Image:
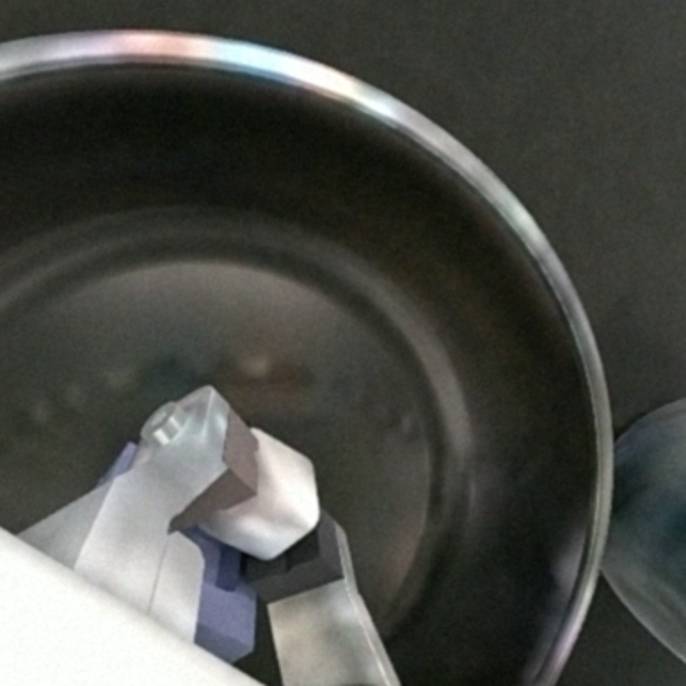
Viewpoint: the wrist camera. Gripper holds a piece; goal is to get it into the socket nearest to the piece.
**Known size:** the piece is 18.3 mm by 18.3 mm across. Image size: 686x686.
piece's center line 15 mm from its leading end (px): (275, 477)
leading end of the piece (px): (233, 515)
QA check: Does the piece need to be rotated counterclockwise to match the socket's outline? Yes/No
No
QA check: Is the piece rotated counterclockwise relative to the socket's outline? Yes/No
Yes
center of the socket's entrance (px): (207, 542)
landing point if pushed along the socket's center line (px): (201, 545)
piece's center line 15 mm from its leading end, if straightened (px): (275, 475)
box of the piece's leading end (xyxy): [192, 469, 266, 565]
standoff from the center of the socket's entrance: 13 mm
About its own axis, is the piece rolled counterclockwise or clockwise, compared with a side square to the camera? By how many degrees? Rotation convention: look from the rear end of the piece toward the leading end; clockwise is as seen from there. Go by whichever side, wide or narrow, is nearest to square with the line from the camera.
counterclockwise, 33°
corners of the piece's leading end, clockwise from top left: (204, 469), (266, 501), (265, 565), (192, 532)
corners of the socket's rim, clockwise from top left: (182, 494), (243, 527), (236, 596), (162, 561)
